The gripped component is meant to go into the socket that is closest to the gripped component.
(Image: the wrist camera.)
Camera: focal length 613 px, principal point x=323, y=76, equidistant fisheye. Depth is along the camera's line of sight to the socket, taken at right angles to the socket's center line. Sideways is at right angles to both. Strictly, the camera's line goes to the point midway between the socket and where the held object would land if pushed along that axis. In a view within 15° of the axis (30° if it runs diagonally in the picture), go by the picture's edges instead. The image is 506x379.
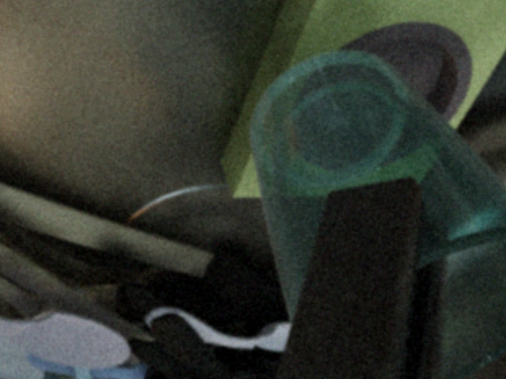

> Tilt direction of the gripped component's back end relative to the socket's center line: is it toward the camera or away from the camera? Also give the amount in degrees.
8° toward
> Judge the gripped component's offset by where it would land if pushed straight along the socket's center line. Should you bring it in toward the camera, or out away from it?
Out away from it
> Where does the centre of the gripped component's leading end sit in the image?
x=329, y=119
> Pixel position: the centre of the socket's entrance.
x=385, y=104
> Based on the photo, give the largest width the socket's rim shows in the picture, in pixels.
165
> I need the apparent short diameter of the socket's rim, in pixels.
104
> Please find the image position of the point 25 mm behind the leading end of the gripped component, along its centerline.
x=353, y=165
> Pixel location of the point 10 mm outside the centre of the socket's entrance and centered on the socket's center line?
x=396, y=122
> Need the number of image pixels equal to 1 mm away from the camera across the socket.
1.7
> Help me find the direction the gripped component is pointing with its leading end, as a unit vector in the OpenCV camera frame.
[-0.30, -0.54, 0.79]
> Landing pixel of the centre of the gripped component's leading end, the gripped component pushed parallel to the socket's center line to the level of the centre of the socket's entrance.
x=323, y=107
